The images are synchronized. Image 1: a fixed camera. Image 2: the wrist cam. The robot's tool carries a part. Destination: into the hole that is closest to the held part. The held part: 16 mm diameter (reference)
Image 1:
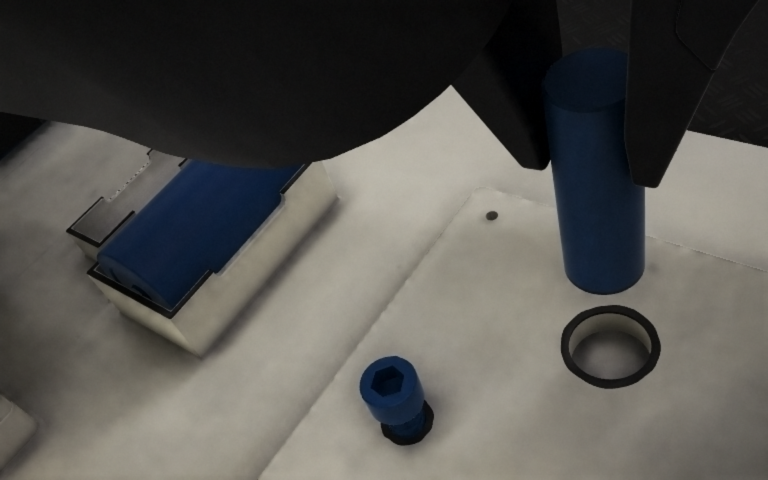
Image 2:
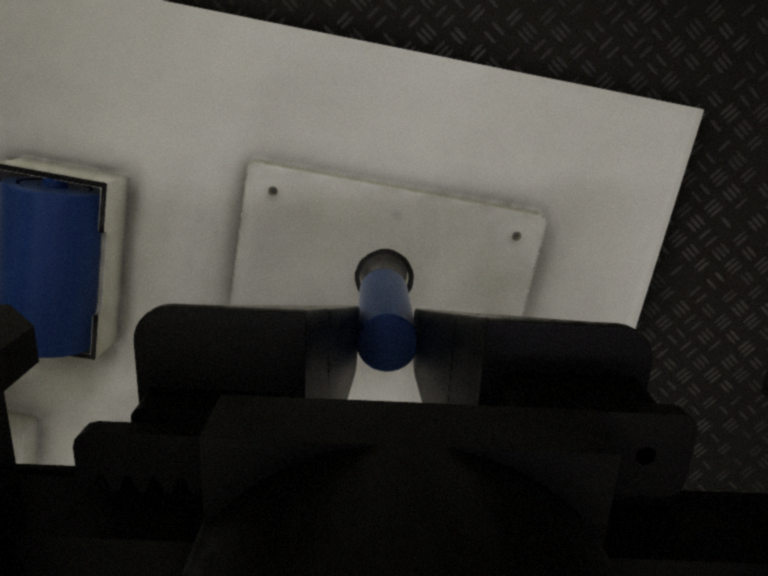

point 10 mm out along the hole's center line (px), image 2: (384, 285)
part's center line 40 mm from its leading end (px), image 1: (594, 117)
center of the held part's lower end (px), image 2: (383, 291)
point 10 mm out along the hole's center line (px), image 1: (607, 319)
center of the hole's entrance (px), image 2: (384, 277)
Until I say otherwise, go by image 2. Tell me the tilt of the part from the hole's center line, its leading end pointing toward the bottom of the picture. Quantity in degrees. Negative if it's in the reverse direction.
0
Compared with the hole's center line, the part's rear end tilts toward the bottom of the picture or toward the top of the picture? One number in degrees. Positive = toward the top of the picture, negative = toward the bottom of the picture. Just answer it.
0
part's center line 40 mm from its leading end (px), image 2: (386, 332)
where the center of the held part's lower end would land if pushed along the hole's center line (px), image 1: (609, 335)
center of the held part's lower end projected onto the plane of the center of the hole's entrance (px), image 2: (382, 271)
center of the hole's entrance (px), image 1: (609, 344)
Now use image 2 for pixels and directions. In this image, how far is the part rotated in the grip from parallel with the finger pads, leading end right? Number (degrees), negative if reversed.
-1
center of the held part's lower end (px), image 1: (604, 264)
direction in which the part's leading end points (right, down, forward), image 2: [-0.02, -0.27, 0.96]
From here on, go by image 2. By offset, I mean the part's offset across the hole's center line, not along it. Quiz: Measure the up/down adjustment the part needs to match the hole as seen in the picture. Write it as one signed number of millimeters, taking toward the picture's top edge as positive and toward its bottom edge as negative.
-2.5 mm
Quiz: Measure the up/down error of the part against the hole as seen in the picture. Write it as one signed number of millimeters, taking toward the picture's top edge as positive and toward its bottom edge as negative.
+2.5 mm
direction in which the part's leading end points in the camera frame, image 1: [0.25, 0.64, 0.73]
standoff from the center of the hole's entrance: 26.2 mm
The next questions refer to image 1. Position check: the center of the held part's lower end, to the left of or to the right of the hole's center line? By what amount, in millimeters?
right, 0.3 mm
